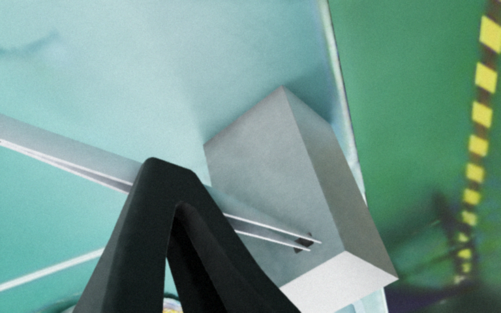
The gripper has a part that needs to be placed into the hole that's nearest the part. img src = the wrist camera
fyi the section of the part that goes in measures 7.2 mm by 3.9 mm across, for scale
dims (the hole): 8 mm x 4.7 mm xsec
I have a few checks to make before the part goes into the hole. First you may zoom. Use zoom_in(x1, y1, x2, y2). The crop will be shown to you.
zoom_in(230, 180, 360, 310)
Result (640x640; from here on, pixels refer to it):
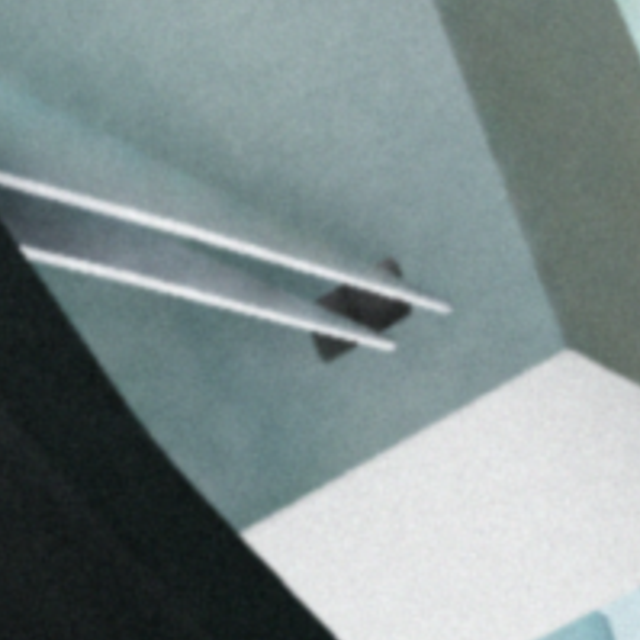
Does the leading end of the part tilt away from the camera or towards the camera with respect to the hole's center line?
towards
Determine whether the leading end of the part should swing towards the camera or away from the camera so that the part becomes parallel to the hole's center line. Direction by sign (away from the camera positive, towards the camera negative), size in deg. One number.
9
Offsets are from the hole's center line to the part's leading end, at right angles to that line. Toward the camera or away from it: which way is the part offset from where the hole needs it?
Toward
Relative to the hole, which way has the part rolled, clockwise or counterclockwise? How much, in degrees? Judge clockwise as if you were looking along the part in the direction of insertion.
clockwise, 3°
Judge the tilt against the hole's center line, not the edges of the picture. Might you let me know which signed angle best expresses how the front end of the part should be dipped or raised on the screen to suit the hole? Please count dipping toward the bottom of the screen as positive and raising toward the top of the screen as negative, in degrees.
+4°
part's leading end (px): x=420, y=326
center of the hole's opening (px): x=358, y=309
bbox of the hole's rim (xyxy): [303, 252, 415, 366]
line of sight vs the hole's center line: 37°
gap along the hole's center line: 0.29 cm
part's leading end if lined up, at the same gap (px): x=334, y=298
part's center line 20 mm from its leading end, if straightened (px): x=242, y=237
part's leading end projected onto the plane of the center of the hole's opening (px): x=443, y=338
